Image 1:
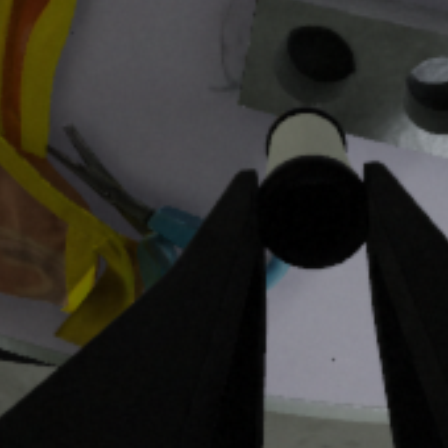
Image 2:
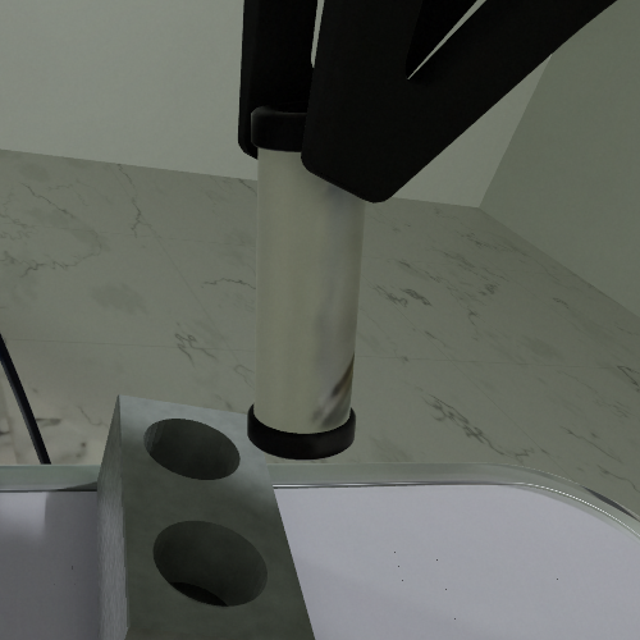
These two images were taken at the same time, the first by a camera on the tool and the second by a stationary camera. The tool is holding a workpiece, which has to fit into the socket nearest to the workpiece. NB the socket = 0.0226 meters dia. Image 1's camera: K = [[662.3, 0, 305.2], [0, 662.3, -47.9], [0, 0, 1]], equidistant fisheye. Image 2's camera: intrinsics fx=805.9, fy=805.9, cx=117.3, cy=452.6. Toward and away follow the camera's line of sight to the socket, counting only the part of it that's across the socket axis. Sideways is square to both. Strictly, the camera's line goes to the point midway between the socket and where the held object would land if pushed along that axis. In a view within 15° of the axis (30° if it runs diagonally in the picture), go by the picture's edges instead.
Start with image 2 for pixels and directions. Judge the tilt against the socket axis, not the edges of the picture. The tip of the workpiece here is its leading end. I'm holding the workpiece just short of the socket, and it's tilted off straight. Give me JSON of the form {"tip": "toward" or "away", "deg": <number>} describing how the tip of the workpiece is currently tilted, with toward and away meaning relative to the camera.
{"tip": "toward", "deg": 2}

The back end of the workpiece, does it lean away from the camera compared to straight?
Yes

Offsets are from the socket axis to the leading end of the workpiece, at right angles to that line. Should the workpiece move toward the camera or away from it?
toward

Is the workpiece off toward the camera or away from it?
away

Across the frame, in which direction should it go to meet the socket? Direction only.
left

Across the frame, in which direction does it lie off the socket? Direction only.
right

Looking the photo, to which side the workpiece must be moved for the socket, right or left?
Left

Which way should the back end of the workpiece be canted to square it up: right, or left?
It should be canted right.
